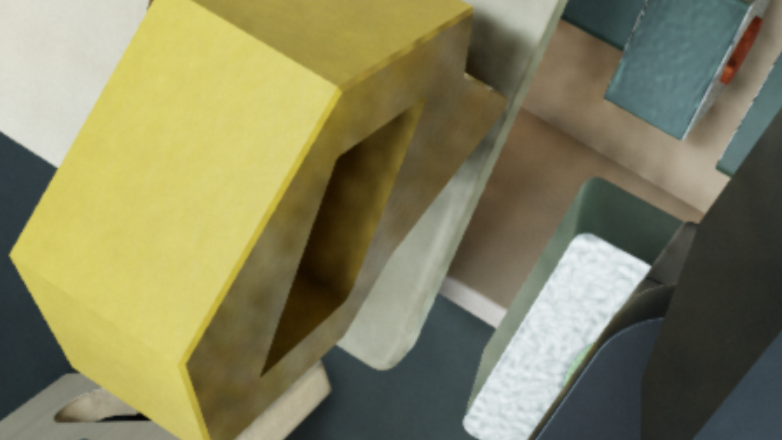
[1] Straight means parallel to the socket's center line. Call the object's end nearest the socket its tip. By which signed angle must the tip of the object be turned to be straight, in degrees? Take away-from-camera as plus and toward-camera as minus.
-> +13.1°

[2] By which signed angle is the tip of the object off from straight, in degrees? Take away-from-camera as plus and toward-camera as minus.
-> -13.1°

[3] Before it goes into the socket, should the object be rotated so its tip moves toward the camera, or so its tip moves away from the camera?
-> It should be rotated so its tip moves away from the camera.

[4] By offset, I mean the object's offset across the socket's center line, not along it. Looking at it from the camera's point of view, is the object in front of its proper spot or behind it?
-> behind

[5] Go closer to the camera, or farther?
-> Closer.

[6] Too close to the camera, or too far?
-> Too far.

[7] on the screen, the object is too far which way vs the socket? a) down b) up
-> b

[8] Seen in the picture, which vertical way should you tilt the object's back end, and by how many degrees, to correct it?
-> Down, 4.3°

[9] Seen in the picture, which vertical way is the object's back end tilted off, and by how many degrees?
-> Up, 4.3°
